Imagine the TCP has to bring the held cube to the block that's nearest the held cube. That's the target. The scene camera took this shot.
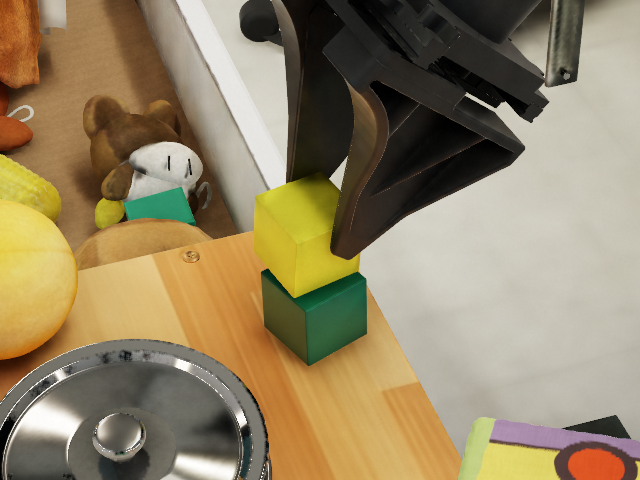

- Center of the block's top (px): [313, 274]
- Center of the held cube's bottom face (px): [306, 261]
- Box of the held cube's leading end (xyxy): [252, 224, 359, 299]
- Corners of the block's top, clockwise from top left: [259, 270], [321, 239], [367, 278], [305, 312]
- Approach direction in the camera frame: [0.02, 0.76, 0.65]
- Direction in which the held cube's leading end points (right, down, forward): [-0.05, 0.72, 0.69]
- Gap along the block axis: 2 mm
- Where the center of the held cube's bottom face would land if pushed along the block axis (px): [306, 265]
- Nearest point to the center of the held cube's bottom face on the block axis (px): [313, 270]
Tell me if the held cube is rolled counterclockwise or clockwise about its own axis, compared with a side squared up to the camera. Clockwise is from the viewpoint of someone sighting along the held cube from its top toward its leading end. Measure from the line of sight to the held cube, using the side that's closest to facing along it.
Counterclockwise
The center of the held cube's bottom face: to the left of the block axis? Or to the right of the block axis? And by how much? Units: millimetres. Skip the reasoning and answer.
Left, 3 mm
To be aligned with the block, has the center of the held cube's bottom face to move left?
No
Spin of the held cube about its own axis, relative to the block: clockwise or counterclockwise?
Clockwise
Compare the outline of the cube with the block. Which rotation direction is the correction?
Counterclockwise
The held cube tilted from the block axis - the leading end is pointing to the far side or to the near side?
Far side
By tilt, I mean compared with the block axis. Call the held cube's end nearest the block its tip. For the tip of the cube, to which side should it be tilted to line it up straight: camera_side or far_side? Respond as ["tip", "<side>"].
["tip", "camera_side"]
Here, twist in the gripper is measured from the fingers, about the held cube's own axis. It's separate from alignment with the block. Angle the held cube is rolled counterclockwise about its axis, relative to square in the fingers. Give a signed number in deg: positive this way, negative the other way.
1
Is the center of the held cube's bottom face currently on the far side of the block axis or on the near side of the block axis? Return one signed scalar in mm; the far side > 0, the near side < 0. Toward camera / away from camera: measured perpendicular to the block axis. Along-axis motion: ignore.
6
